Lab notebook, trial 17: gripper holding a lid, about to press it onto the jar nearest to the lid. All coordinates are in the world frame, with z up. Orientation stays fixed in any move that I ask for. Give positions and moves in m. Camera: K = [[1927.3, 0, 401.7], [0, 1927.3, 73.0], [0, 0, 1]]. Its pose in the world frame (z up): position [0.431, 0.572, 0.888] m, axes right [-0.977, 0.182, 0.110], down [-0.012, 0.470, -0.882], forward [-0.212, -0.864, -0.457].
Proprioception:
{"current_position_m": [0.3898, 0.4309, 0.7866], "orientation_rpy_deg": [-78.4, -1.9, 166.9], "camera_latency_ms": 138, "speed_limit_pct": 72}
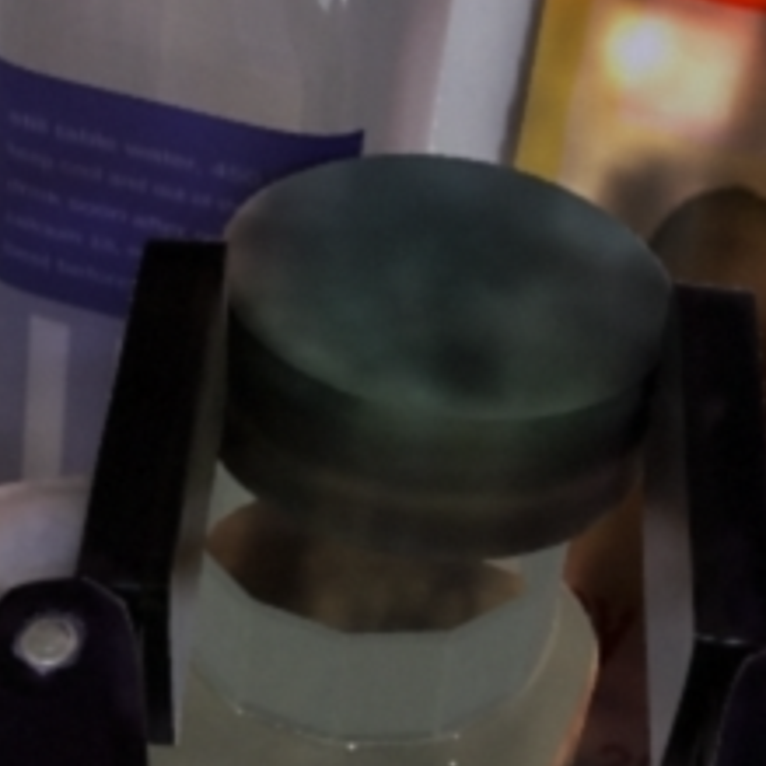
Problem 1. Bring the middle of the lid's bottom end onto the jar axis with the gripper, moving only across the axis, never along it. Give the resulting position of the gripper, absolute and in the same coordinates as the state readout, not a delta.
[0.3944, 0.4331, 0.7866]
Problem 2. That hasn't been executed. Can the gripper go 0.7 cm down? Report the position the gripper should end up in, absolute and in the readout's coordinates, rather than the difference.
[0.3898, 0.4309, 0.7796]
